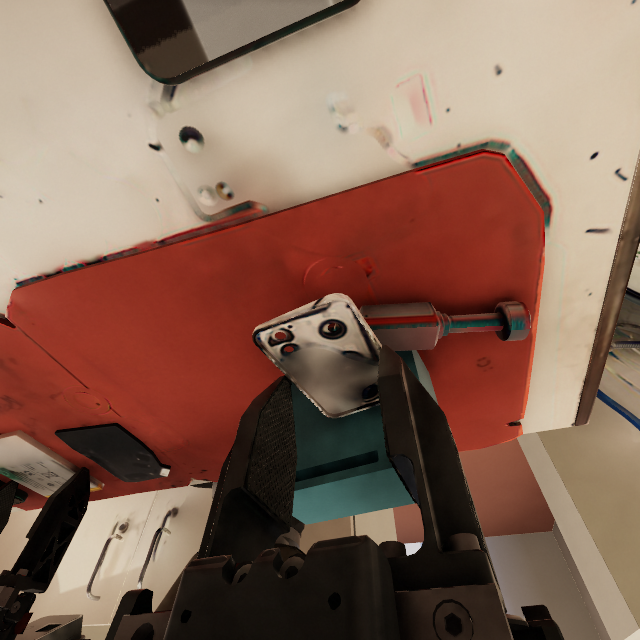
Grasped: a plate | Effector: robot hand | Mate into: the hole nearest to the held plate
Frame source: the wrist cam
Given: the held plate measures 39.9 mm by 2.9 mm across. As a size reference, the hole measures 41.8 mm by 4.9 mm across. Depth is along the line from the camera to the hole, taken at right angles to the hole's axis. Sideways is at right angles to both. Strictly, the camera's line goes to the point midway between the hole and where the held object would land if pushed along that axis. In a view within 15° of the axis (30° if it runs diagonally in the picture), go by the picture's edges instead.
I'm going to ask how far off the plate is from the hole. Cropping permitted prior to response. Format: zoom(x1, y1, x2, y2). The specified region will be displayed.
zoom(260, 270, 520, 530)
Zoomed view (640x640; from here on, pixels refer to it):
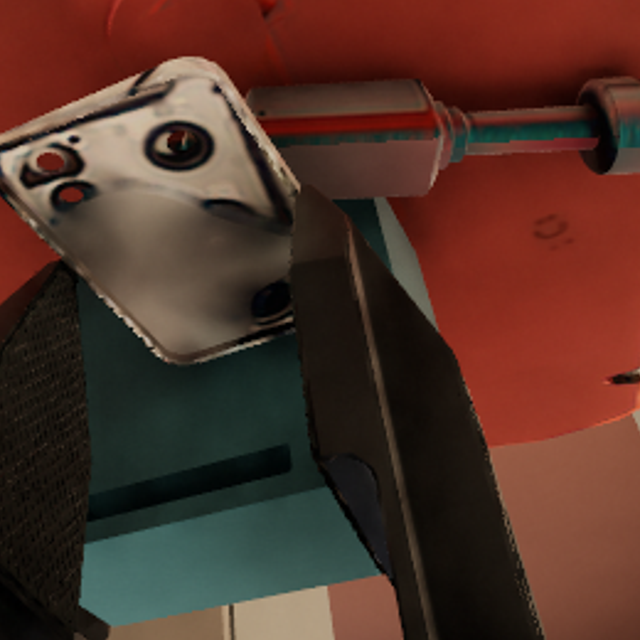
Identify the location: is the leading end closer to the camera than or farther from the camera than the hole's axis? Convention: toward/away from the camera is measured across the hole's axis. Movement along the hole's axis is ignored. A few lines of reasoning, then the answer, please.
Leading end at (269, 334), hole at (177, 485)
Gap along the axis ≈ 1.7 mm
Pushed straight in, it lands at (273, 339)
Its miss has a component of 32.8 px farther from the camera
Scale that way ≈ 4.64 px/mm
Offset = 32.8 / 4.64 = 7.1 mm
So: Farther
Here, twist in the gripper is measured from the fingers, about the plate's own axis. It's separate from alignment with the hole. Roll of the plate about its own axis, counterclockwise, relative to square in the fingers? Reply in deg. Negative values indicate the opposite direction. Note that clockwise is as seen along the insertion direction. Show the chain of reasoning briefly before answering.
Across its leading end, its midline runs from (181, 362) to (363, 304)
Square in the fingers, that would run from (181, 362) to (363, 304)
So it's rolled about 0°
So: 0
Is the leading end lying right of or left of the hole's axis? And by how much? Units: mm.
29.4 mm right
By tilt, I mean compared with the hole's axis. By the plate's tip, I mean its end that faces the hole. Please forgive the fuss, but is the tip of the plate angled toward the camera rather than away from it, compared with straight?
No
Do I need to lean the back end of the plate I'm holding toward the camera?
No.
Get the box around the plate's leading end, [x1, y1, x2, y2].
[181, 297, 365, 369]
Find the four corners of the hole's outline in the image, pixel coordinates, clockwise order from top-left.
(75, 498), (289, 442), (292, 471), (72, 526)
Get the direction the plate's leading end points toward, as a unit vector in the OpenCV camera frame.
[0.49, 0.66, 0.57]
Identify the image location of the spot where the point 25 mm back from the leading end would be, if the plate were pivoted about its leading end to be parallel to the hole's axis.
(205, 254)
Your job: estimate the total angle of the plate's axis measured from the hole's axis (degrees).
2
